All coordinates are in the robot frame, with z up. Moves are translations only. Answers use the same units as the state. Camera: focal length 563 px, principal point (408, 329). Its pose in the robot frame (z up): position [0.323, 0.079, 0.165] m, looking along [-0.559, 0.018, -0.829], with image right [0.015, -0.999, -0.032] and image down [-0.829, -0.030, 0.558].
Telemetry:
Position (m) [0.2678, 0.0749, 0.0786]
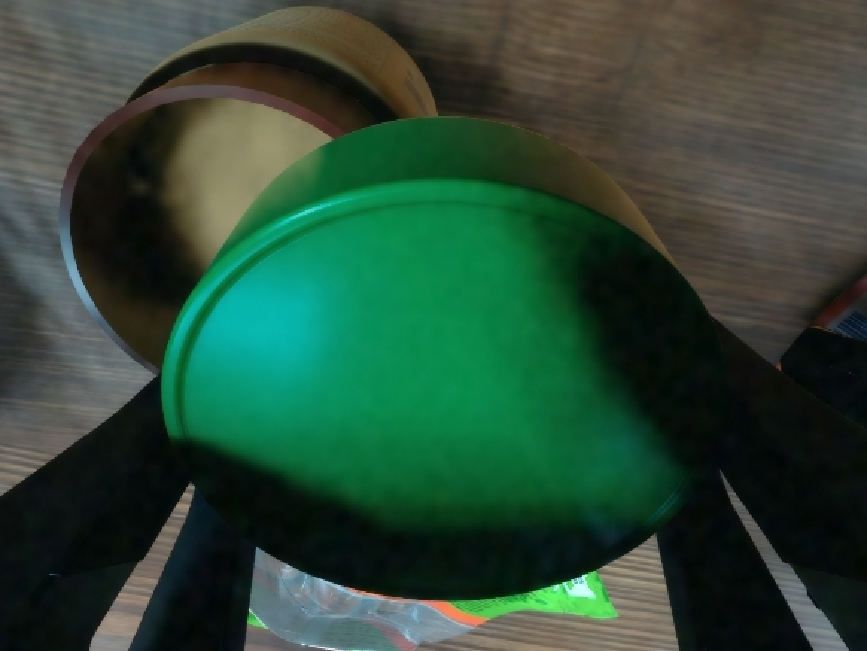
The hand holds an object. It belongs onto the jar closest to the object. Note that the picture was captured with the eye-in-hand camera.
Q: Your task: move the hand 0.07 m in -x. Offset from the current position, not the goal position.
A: [-0.0700, 0.0000, 0.0000]
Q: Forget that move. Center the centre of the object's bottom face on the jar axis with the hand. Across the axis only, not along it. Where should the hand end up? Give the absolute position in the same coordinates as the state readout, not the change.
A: [0.2717, 0.1069, 0.0786]
